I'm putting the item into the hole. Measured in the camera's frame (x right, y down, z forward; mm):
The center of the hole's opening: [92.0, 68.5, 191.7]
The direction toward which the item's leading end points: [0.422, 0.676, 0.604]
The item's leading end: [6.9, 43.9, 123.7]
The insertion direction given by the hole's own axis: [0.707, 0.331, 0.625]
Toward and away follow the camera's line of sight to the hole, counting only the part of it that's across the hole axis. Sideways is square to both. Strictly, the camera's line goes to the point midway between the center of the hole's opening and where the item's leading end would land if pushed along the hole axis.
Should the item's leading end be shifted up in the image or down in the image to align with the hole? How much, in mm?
12.4 mm up
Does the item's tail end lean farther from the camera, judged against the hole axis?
no
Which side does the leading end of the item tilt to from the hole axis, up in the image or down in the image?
down
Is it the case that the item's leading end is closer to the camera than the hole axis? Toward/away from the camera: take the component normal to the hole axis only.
no
